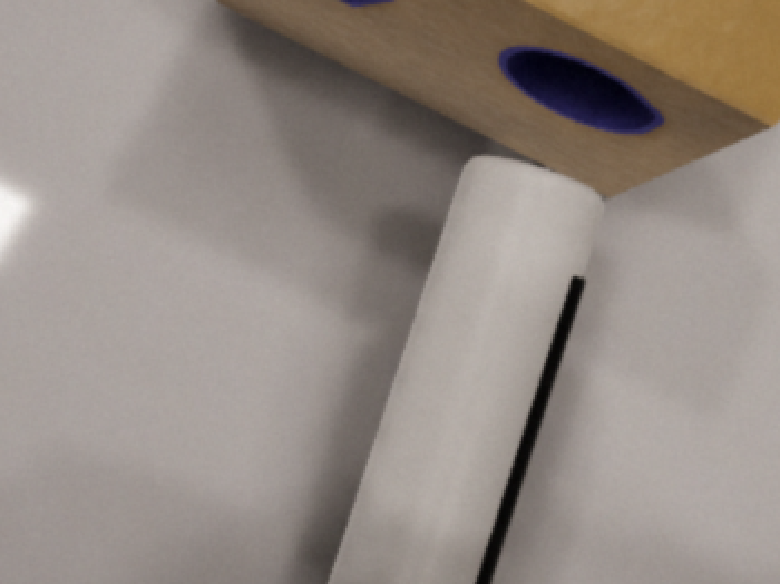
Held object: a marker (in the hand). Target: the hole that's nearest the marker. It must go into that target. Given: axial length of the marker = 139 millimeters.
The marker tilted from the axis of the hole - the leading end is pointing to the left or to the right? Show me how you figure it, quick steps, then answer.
Leading end at x=537, y=175
30 mm back along its center line: x=458, y=421
If it were straight, that would be at x=427, y=411
The difference has a component of 32.7 px to the right
At about 8.83 px/mm, that's 32.7 / 8.83 = 3.7 mm
Its tail end leans asin(3.7 / 30) = 7° that way, so its leading end points to the left
Answer: left

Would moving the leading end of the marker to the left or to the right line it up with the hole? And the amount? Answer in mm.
0.4 mm right

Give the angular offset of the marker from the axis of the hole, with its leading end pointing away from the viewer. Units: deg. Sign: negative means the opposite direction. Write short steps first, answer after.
If it were straight, the marker would be seen about 76° from end-on
It's seen about 82° from end-on
Its tail end leans 82 - 76 = 6° away from the viewer, so its leading end points toward the viewer
Answer: -6
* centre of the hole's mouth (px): x=579, y=93
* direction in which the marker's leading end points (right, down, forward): [0.31, -0.95, 0.05]
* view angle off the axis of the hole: 70°
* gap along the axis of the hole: 11.9 mm
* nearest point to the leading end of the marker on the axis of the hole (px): x=539, y=180
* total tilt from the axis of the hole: 9°
